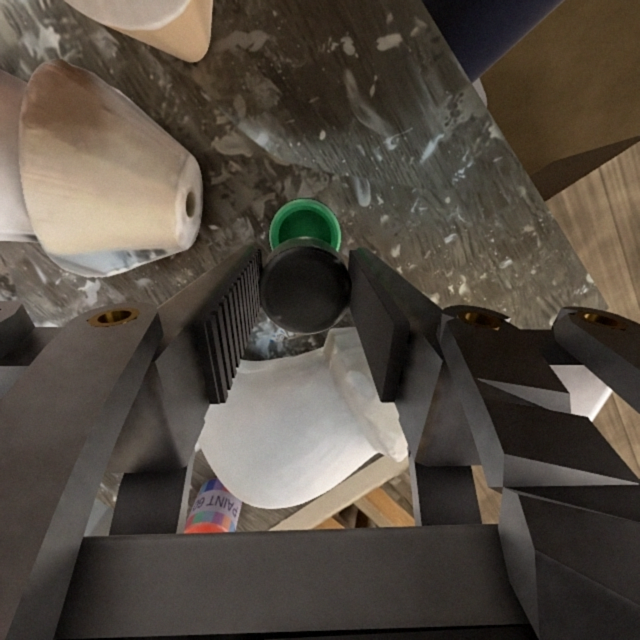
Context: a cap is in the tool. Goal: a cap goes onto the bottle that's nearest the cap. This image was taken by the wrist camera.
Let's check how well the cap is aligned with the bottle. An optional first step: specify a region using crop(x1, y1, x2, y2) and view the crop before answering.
crop(190, 160, 420, 390)
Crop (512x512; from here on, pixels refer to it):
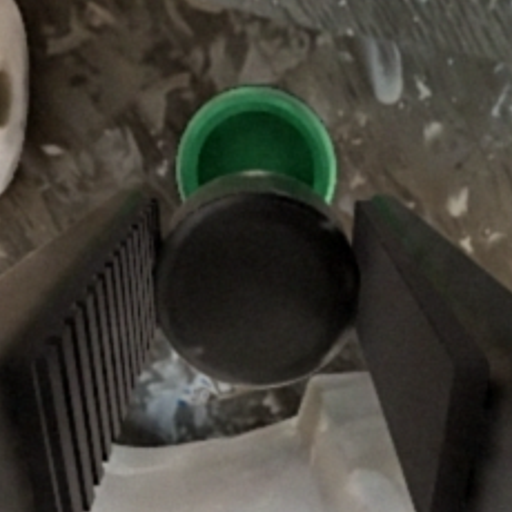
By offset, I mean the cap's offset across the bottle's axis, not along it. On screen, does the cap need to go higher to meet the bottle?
Yes
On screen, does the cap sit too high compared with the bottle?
No
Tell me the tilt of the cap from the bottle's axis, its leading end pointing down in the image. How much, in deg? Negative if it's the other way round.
-10
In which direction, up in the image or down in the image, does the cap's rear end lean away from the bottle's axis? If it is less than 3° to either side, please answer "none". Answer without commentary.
down
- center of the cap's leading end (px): (256, 265)
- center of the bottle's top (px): (255, 174)
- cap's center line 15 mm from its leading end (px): (257, 295)
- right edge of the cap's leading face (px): (349, 264)
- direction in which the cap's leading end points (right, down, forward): [-0.06, -0.46, 0.88]
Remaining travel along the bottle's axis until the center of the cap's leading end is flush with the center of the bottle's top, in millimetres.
Hard to tell when looking along the axis: probably 2 to 15 mm. A look from the side would settle it.
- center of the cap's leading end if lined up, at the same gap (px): (255, 175)
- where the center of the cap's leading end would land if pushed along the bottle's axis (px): (256, 262)
